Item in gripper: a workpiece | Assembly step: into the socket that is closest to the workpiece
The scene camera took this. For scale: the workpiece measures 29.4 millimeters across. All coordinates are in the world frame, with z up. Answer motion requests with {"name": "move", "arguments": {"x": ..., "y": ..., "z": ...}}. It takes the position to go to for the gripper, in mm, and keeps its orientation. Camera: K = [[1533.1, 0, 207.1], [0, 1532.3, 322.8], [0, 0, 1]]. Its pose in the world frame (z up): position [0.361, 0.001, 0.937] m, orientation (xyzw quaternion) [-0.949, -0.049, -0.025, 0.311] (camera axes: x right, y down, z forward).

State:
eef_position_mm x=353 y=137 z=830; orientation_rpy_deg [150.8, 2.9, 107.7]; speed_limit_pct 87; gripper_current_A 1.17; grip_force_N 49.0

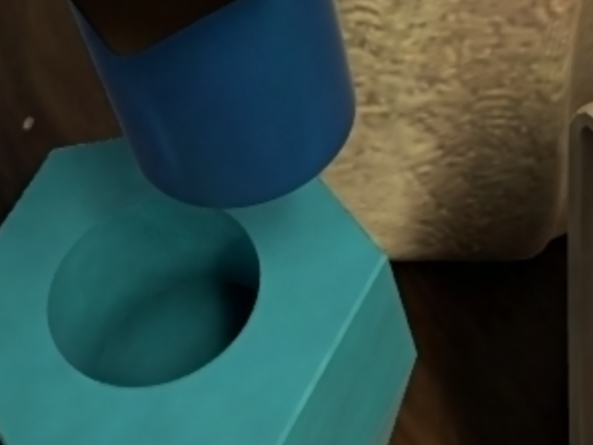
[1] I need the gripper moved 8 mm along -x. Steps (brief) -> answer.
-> Now at x=353 y=137 z=830
Move by x=-8 y=0 z=0
x: 353 - 8 = 345
y: 137 + 0 = 137
z: 830 + 0 = 830
=> {"name": "move", "arguments": {"x": 345, "y": 137, "z": 830}}
